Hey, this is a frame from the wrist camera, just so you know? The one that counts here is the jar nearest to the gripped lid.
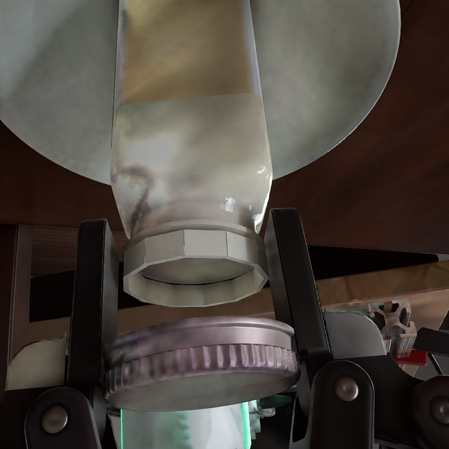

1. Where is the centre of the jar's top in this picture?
(196, 284)

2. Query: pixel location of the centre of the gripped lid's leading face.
(199, 347)

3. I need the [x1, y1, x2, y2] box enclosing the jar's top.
[122, 255, 267, 307]

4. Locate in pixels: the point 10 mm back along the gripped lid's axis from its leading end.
(204, 393)

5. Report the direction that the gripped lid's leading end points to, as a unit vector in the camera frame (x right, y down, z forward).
[-0.12, -0.86, 0.49]

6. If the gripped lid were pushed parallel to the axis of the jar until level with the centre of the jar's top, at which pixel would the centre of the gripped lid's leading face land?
(196, 271)

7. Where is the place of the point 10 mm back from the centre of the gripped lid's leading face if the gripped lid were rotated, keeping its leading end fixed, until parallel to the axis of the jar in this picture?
(201, 394)

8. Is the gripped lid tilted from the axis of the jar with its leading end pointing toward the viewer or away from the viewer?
Away

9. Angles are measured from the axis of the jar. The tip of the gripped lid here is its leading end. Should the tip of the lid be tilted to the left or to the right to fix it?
The tip should be tilted to the right.

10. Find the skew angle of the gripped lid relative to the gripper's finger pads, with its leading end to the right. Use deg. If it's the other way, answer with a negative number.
-1

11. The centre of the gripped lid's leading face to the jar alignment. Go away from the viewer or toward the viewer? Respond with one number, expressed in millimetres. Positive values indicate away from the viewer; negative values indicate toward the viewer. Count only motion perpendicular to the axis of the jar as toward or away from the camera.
9.0

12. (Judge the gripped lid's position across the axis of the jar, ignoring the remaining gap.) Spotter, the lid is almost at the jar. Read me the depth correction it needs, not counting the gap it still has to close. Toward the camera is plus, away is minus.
-9.0 mm
